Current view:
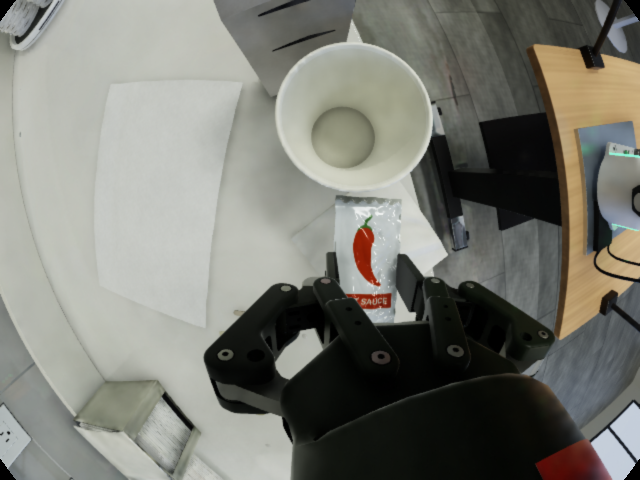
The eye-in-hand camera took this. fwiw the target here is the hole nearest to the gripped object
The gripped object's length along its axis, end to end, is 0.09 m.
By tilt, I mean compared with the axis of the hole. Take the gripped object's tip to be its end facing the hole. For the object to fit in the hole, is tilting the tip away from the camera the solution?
No
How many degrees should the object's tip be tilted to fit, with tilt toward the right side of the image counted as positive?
-21°
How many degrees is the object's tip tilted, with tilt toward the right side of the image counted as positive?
21°
